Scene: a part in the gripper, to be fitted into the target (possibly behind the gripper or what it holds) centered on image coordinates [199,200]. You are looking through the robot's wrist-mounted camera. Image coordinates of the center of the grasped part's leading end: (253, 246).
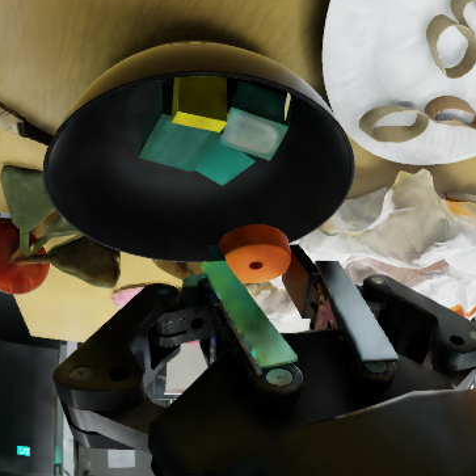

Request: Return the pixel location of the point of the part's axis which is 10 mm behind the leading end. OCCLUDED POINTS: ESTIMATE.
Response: (254, 263)
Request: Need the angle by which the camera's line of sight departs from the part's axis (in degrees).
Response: 56°
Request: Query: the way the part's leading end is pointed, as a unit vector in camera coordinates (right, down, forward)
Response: [0.03, -0.79, 0.62]
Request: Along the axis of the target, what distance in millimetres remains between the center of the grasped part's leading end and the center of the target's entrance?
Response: 30.9 mm
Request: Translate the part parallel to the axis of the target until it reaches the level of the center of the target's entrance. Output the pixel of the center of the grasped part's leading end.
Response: (246, 194)
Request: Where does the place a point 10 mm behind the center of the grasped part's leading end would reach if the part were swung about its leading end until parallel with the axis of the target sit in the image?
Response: (255, 265)
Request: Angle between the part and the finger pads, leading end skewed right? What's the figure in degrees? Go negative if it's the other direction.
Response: 2
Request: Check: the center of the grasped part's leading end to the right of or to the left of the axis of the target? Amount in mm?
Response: Right, 26.1 mm
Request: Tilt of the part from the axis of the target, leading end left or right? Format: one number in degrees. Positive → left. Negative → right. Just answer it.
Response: -1
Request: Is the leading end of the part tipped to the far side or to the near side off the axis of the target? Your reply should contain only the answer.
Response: Far side
